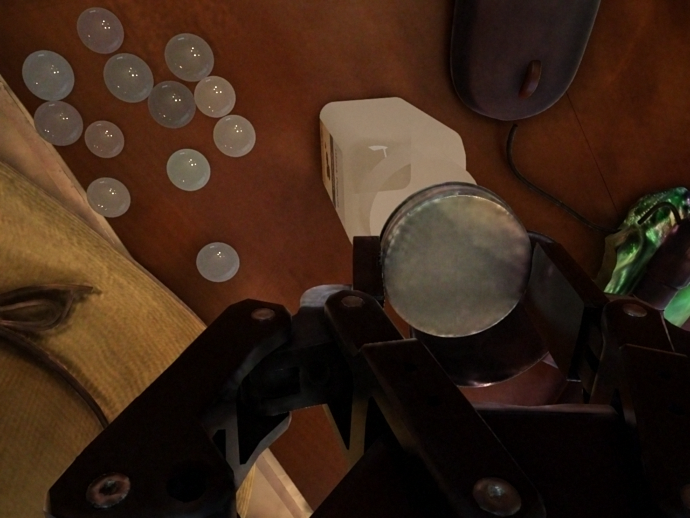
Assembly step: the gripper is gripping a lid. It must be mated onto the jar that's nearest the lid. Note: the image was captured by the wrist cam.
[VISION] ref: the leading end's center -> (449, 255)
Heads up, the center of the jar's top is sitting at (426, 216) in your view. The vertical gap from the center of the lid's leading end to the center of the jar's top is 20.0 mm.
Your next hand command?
Tilt the lid's tail end 9° right and 7° down in the image, pivoting on its leading end. Move the lid 1 mm left and 5 mm up in the image. Then guide it straight on.
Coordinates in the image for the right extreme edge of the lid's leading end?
(524, 253)
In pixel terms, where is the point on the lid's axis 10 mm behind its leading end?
(456, 266)
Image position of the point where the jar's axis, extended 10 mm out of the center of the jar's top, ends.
(436, 228)
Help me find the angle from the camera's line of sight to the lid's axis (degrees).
21
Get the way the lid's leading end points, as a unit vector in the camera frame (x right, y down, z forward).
[-0.01, -0.32, 0.95]
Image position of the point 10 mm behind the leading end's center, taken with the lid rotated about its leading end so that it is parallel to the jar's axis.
(461, 270)
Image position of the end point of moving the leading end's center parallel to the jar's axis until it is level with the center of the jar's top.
(429, 230)
